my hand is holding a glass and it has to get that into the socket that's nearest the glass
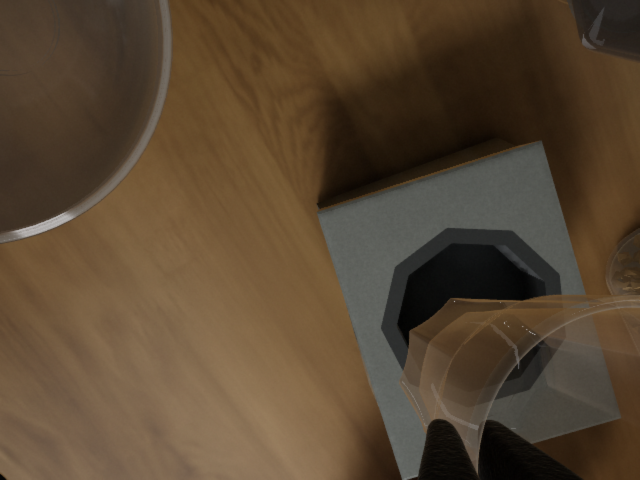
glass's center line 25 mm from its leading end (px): [490, 381]
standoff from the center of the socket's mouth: 20.2 mm

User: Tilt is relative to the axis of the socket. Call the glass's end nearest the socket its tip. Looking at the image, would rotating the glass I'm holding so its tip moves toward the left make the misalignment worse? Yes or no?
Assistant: Yes
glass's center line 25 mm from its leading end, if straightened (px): [485, 389]
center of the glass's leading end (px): [472, 370]

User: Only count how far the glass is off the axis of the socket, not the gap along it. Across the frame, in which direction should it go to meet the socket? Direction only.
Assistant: right

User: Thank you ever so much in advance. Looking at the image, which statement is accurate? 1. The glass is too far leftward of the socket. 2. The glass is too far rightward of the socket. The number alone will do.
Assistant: 1

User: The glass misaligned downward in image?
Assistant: Yes

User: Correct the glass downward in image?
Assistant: No
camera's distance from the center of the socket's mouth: 30.3 cm
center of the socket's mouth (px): [473, 316]
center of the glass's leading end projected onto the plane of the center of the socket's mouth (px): [463, 358]

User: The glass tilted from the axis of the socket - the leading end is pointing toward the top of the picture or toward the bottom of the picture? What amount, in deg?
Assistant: 7° down
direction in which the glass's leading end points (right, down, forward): [-0.04, 0.04, 1.00]
